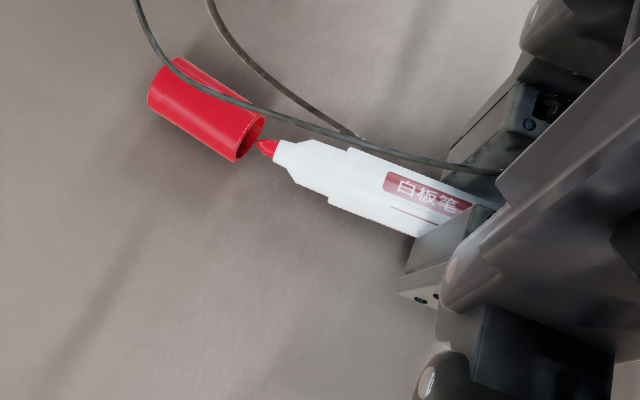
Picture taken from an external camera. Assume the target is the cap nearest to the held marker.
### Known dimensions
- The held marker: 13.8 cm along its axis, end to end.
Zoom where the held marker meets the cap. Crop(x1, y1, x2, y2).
crop(190, 50, 350, 210)
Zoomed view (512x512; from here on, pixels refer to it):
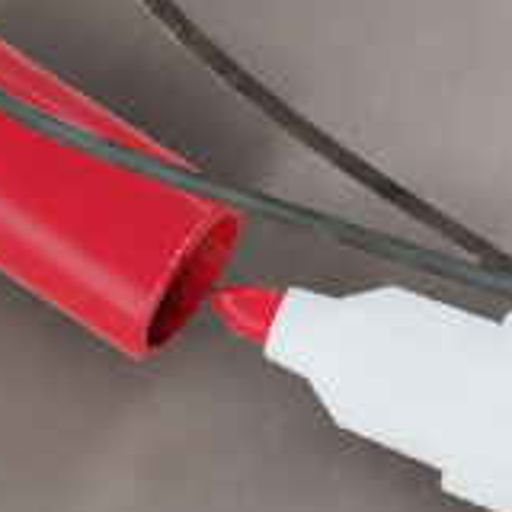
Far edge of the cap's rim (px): (207, 291)
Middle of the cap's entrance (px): (192, 281)
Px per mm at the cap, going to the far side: 2.6
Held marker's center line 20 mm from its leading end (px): (430, 381)
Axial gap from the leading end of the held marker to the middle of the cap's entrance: 2.7 mm
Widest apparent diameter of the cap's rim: 158 px
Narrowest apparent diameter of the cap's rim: 36 px
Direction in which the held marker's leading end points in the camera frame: [-0.93, -0.37, 0.03]
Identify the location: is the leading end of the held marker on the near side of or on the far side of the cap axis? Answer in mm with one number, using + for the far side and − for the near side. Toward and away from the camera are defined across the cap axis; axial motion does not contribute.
-1.8
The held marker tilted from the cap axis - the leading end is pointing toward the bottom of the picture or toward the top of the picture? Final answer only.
Down
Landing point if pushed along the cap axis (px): (188, 279)
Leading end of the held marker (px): (214, 296)
